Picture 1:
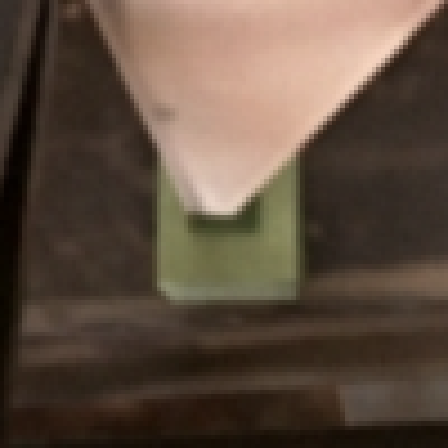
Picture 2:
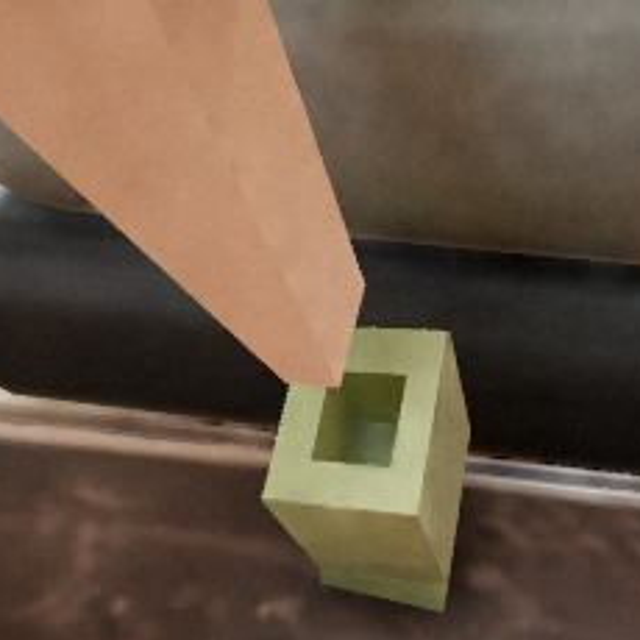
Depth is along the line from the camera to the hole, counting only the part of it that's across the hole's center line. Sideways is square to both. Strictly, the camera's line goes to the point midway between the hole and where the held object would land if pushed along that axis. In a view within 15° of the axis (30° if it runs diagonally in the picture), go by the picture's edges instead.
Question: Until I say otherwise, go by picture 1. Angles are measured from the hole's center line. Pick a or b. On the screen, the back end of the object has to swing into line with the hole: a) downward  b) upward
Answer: a
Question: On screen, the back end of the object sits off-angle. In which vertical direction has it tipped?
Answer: Up
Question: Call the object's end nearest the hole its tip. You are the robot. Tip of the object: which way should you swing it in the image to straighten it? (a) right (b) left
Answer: a
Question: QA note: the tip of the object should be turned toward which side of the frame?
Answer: Right
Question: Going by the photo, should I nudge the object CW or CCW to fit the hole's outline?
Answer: Nudge it 3° CCW.
